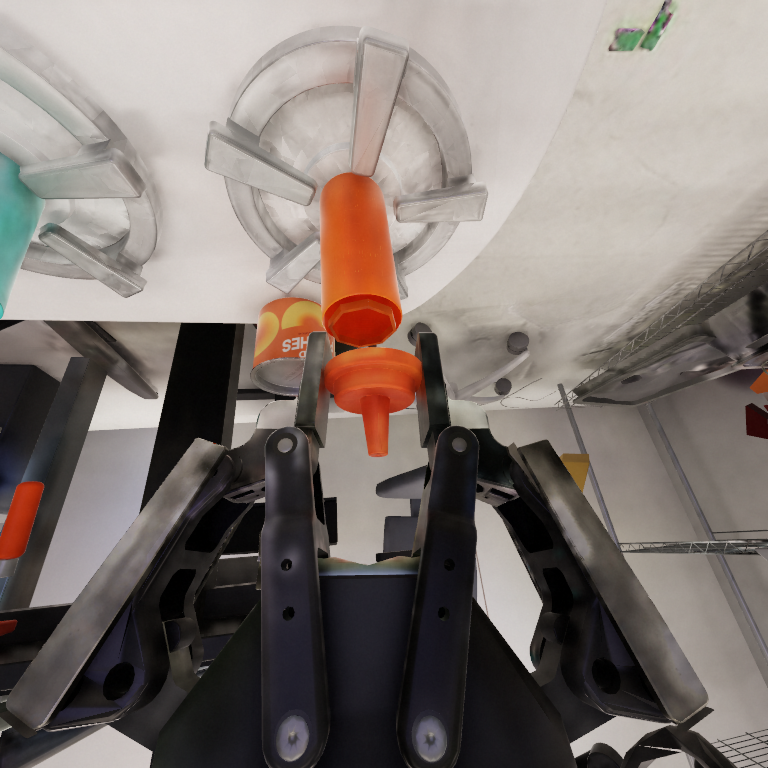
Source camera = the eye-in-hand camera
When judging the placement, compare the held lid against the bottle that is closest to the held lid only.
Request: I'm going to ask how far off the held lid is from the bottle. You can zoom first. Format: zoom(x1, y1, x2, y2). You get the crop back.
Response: zoom(240, 200, 530, 490)
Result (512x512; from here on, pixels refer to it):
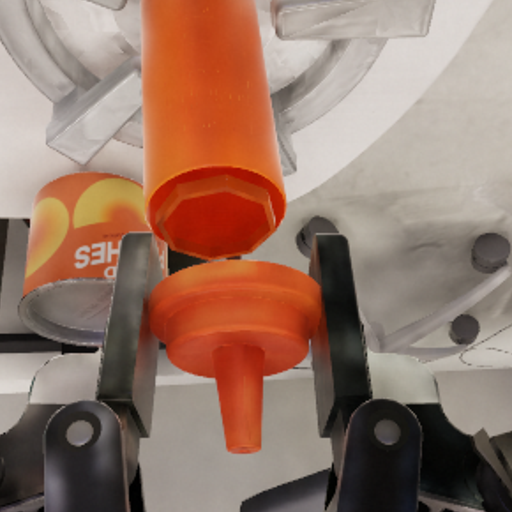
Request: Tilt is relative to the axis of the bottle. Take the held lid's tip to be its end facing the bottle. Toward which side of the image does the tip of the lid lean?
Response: Right
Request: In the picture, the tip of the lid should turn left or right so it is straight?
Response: left
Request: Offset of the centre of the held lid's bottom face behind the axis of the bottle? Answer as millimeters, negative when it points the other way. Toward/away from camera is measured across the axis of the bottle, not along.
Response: -12.6
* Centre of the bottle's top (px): (217, 227)
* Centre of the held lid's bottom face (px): (236, 302)
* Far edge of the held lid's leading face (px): (238, 335)
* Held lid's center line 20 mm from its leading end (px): (237, 396)
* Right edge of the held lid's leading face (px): (322, 300)
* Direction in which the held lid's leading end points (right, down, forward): [-0.02, -0.92, 0.40]
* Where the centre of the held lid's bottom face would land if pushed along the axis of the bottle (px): (227, 192)
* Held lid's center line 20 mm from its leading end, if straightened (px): (244, 394)
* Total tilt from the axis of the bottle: 5°
